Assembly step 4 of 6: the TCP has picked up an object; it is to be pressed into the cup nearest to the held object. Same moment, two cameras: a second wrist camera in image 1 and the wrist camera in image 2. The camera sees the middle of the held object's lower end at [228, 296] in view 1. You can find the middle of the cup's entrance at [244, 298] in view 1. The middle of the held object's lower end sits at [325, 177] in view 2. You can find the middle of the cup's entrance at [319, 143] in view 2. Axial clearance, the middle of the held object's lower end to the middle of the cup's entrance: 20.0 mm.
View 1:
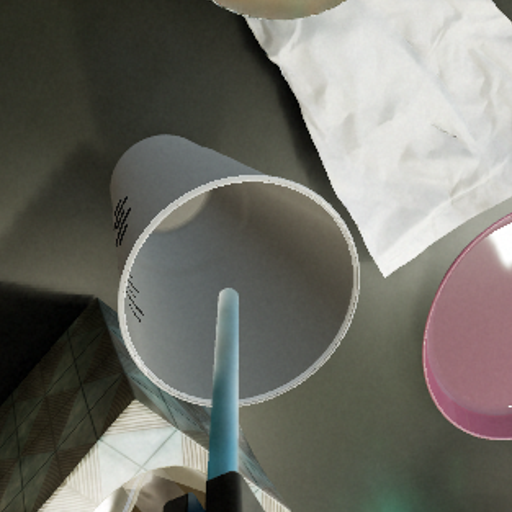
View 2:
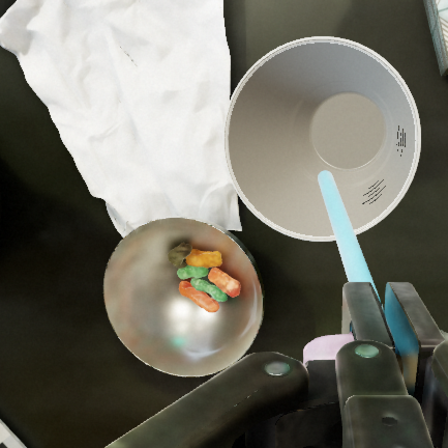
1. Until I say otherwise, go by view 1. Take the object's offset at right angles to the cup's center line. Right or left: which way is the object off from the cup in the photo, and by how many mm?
Left, 11 mm
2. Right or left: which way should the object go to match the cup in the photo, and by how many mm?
Right, 11 mm
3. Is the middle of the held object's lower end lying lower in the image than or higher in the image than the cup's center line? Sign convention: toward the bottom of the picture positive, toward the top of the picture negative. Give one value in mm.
-11
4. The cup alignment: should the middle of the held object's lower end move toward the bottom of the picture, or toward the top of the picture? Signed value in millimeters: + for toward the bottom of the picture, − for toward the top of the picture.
+11
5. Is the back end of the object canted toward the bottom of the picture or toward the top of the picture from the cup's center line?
up
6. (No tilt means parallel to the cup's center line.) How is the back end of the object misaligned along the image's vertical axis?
Tilted up
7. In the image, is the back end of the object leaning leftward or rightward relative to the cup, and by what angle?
Leftward, 15.6°
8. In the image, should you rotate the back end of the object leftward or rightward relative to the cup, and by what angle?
Rightward, 15.6°
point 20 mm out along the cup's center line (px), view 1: [259, 319]
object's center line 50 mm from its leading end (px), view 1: [226, 351]
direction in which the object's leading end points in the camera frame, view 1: [-0.06, -0.50, 0.87]
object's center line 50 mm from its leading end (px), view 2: [337, 212]
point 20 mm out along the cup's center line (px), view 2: [313, 145]
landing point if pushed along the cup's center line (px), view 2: [329, 173]
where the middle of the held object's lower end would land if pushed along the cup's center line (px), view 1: [215, 276]
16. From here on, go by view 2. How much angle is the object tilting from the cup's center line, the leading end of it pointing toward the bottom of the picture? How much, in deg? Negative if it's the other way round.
-10.5
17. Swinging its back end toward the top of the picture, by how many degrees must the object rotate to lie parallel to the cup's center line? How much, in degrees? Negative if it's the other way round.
+10.5
